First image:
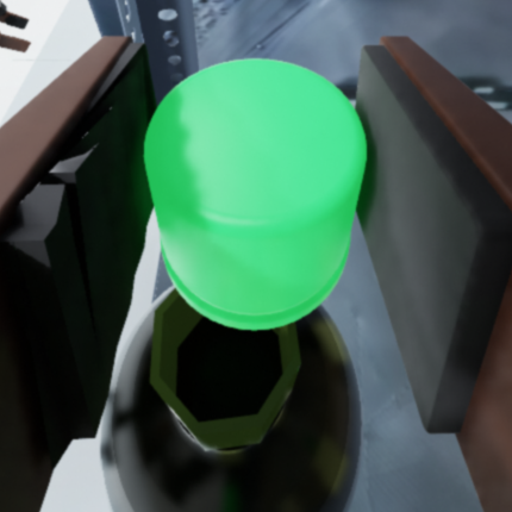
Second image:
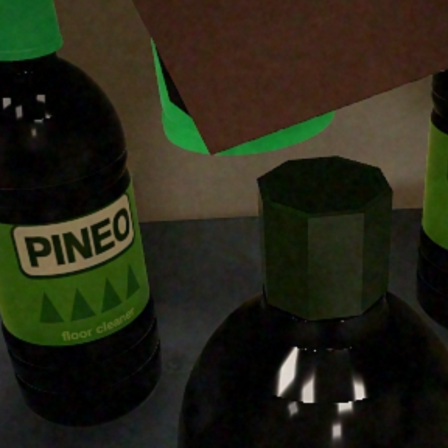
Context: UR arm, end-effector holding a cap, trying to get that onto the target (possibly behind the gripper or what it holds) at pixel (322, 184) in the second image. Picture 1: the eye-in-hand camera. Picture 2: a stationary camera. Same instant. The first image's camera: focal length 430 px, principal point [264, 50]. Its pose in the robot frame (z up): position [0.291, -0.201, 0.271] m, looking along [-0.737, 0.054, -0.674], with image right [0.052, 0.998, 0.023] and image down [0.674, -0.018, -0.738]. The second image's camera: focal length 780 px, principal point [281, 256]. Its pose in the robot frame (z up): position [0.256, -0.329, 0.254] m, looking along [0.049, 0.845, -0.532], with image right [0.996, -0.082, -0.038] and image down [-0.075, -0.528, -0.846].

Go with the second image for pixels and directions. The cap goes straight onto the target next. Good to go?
No. Tilt the cap's back end 3.4° to the right, pivoting on its bottom. Shift the cap 13 mm to the right and 4 mm toward the viewer. Then push it straight on.
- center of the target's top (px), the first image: [225, 334]
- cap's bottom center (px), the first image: [255, 226]
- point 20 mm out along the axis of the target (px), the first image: [219, 289]
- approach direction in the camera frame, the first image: [-0.02, 0.74, 0.67]
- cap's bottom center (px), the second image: [249, 118]
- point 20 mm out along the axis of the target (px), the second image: [321, 76]
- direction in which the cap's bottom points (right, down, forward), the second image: [0.10, 0.84, 0.54]
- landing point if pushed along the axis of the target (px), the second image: [253, 176]
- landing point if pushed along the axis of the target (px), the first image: [255, 255]
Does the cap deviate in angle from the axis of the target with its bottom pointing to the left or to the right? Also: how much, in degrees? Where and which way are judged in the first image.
right, 0.3°
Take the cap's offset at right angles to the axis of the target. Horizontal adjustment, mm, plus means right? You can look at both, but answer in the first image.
-6 mm
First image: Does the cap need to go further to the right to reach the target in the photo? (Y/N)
N
